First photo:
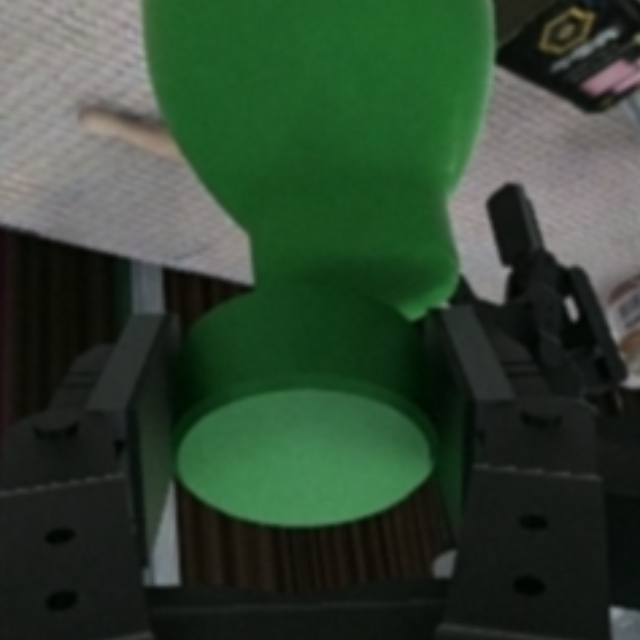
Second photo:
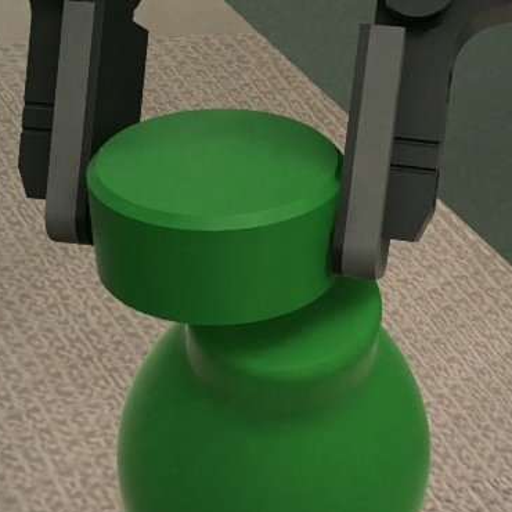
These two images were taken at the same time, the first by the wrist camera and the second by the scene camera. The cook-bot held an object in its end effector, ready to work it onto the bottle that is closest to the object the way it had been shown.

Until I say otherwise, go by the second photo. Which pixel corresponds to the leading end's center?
(220, 254)

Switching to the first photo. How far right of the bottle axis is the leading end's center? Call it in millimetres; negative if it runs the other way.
-10.6

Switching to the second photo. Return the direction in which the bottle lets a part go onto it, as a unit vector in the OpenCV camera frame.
[-0.05, 0.64, 0.77]

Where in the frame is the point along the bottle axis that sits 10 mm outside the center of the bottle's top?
(287, 253)

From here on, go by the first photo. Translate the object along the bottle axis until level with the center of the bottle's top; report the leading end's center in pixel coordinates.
(296, 310)

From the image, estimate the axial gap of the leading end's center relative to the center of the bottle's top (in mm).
10.0

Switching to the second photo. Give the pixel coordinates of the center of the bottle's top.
(284, 292)

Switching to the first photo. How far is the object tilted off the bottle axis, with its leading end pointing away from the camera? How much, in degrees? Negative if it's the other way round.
+17

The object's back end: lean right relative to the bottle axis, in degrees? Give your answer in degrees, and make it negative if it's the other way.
-5

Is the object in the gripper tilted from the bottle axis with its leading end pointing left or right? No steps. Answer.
right

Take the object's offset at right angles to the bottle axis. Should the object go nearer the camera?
Yes

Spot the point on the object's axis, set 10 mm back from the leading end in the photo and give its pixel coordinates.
(303, 420)

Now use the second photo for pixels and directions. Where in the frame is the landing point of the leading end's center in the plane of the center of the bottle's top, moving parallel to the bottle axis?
(220, 292)

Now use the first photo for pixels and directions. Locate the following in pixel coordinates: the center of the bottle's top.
(360, 296)

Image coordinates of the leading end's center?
(303, 367)

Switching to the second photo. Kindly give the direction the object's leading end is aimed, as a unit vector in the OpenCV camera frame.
[-0.01, 0.84, 0.54]

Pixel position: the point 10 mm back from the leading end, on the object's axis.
(218, 200)

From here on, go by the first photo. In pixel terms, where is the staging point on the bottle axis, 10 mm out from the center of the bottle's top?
(368, 354)

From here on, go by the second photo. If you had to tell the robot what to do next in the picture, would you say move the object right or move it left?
I'd say move it right.
